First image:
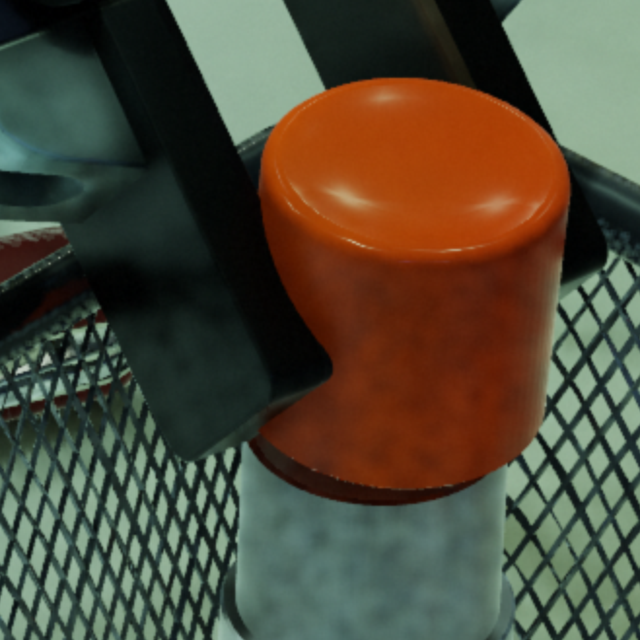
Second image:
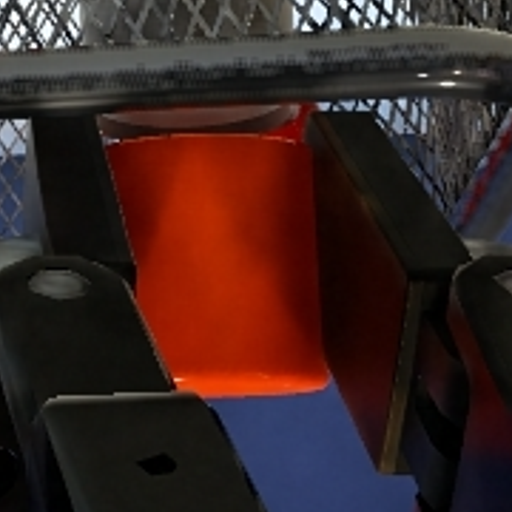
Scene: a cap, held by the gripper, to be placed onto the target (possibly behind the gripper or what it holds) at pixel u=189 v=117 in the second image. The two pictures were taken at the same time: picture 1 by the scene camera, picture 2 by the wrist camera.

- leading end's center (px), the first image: (391, 393)
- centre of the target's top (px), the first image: (376, 425)
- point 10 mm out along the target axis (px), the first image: (380, 333)
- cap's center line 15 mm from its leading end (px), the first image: (406, 258)
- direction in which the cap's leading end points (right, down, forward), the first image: [-0.07, 0.78, 0.63]
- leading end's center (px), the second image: (190, 159)
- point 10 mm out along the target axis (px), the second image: (194, 205)
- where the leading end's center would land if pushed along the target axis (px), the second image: (188, 122)
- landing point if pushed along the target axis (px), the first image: (389, 434)

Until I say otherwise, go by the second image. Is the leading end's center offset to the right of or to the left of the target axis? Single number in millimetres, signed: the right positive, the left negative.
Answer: -0.1

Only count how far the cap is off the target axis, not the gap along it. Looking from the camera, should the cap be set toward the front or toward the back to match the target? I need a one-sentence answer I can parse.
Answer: It should be set toward the front.

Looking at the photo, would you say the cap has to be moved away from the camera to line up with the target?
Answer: No

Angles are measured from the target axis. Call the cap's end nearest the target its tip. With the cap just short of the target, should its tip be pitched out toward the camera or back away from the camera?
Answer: Back away from the camera

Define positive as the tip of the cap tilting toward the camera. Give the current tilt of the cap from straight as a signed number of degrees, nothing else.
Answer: 4
